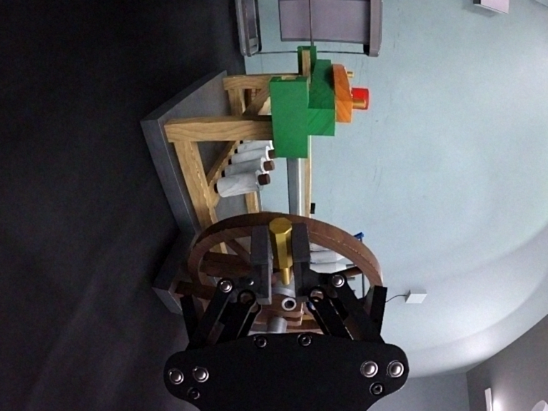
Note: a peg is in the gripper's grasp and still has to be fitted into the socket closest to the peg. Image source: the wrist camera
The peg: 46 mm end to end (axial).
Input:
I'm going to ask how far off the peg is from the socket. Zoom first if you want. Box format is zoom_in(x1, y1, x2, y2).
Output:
zoom_in(240, 230, 340, 330)
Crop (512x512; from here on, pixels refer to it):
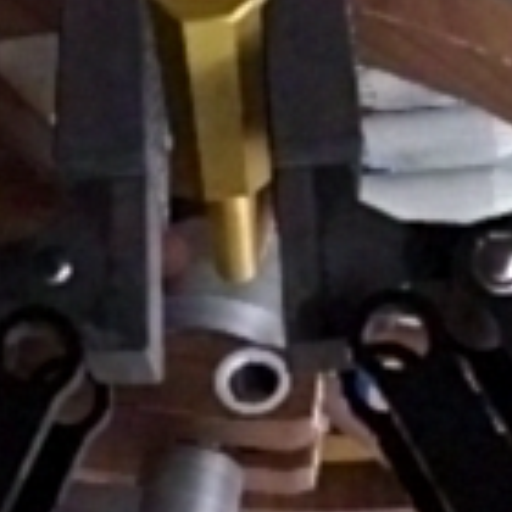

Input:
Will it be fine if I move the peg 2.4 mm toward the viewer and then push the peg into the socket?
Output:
Yes. It's already straight, so go ahead.

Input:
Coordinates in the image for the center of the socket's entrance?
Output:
(252, 381)

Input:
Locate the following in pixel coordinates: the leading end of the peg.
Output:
(237, 267)

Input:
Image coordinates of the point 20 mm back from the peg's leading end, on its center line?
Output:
(226, 160)

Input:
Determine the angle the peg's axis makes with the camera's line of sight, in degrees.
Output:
33

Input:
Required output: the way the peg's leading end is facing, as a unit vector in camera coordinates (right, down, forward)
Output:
[0.09, 0.75, 0.65]

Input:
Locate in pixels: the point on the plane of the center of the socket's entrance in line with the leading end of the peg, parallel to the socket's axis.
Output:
(248, 364)

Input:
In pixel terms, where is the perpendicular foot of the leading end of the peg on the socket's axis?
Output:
(241, 285)

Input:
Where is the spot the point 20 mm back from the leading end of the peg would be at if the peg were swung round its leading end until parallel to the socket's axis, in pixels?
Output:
(223, 158)
